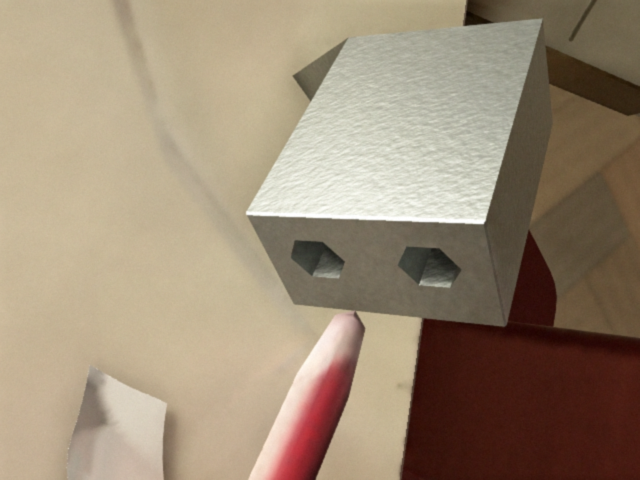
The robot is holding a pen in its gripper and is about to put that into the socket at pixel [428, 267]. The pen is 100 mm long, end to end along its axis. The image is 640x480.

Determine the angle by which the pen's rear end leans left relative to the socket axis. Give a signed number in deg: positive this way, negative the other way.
+1
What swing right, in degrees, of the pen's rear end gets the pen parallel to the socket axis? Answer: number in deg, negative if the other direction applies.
+1
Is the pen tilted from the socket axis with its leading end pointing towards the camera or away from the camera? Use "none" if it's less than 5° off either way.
none
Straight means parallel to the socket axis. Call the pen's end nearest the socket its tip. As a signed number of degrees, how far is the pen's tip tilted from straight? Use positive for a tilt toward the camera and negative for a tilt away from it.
+3°
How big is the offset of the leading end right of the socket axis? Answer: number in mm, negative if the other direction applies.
-8.8
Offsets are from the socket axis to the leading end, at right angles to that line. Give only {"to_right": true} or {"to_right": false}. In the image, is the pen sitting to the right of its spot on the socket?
{"to_right": false}
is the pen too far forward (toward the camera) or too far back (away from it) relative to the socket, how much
too far back, 3.7 mm
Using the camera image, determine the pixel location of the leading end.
x=355, y=310
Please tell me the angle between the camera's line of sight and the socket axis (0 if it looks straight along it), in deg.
52°
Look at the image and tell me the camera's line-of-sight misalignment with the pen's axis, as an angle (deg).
61°
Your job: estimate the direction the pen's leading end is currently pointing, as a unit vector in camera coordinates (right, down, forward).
[0.38, -0.75, 0.54]
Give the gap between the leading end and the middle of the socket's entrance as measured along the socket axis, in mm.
10.5 mm
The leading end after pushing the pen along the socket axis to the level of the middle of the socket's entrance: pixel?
x=374, y=261
